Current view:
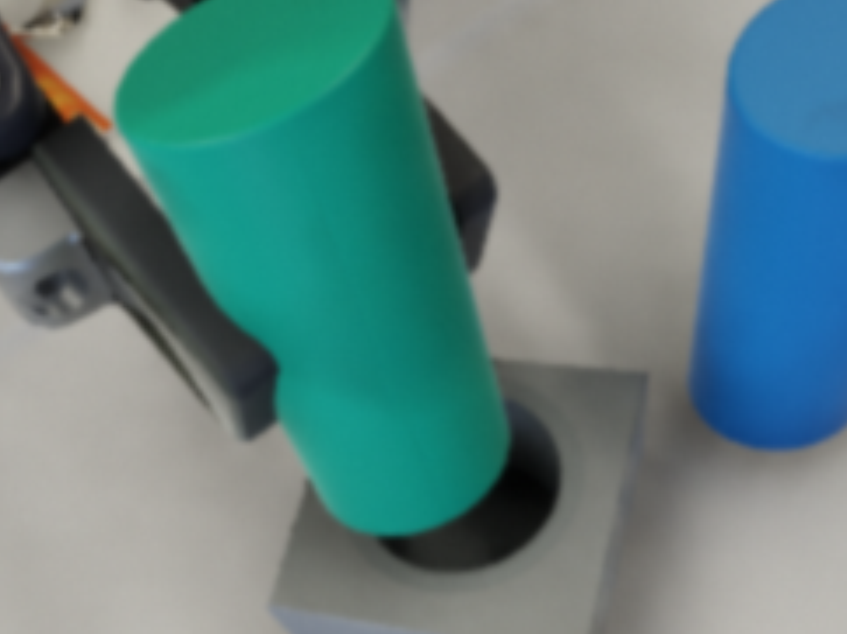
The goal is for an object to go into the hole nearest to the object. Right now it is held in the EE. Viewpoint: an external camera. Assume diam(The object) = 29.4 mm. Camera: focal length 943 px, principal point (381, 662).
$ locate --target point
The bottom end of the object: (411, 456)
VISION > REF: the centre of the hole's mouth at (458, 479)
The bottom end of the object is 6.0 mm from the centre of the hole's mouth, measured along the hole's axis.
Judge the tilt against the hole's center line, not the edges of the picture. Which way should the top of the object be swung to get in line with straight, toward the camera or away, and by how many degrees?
Toward the camera, 12.2°
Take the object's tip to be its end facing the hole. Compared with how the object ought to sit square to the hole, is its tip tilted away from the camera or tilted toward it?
Toward it
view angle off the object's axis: 44.9°
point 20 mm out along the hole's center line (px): (436, 404)
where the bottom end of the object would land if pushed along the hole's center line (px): (418, 476)
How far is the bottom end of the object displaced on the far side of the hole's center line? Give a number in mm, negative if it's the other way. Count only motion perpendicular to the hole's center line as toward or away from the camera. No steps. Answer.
2.7
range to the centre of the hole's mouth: 14.6 cm
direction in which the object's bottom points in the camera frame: [0.29, 0.49, 0.82]
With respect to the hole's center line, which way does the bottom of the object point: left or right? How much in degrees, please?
right, 1.8°
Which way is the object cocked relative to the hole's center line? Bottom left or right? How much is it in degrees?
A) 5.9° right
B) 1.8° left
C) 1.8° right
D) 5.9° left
C
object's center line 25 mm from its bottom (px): (358, 323)
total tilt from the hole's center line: 12.4°
